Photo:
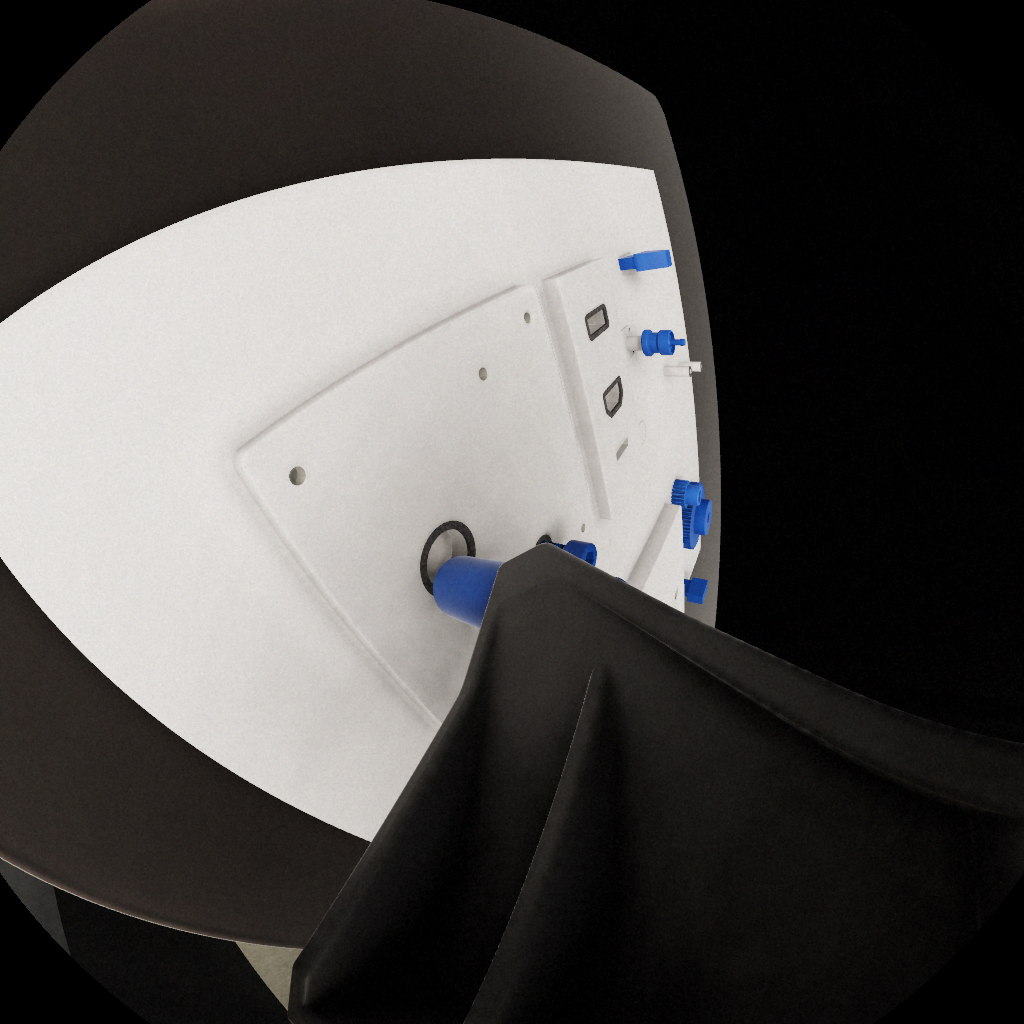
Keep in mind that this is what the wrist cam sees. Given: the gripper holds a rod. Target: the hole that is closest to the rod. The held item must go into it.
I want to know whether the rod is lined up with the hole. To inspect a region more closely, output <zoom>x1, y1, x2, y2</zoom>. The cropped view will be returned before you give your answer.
<zoom>330, 500, 530, 700</zoom>
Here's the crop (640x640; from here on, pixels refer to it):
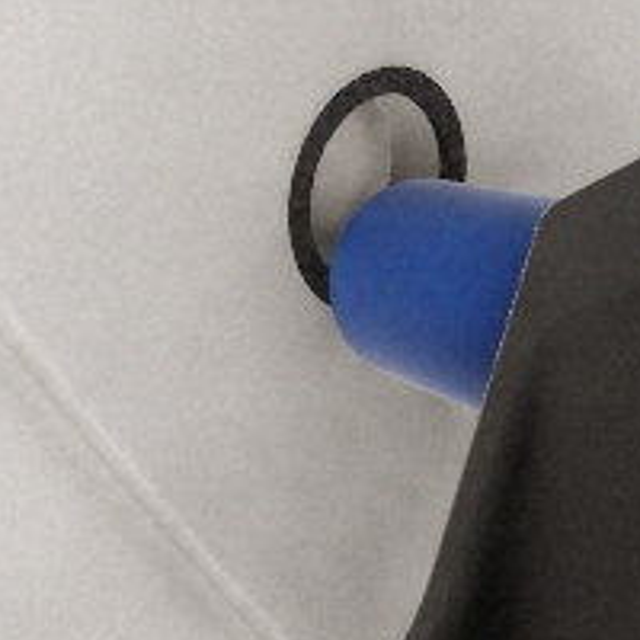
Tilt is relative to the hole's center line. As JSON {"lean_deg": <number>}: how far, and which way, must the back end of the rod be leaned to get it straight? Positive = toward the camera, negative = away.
{"lean_deg": -20}
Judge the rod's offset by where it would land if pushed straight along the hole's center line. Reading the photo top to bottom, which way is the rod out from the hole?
Toward the bottom
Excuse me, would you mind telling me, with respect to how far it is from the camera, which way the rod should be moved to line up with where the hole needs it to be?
Farther from the camera
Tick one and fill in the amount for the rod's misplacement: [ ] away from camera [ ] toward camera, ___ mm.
Toward camera, 3.7 mm
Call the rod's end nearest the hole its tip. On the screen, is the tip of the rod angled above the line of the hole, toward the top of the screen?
No
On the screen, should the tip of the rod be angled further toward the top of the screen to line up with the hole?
Yes
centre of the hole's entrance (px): (383, 191)
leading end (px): (418, 278)
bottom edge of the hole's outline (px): (354, 287)
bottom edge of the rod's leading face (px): (391, 375)
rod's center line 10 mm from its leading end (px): (484, 296)
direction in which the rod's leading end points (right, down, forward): [-0.58, 0.01, 0.81]
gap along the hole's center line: 9.7 mm
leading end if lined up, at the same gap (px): (467, 215)
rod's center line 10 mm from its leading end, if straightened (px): (516, 310)
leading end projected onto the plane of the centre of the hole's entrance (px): (334, 250)
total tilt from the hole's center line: 20°
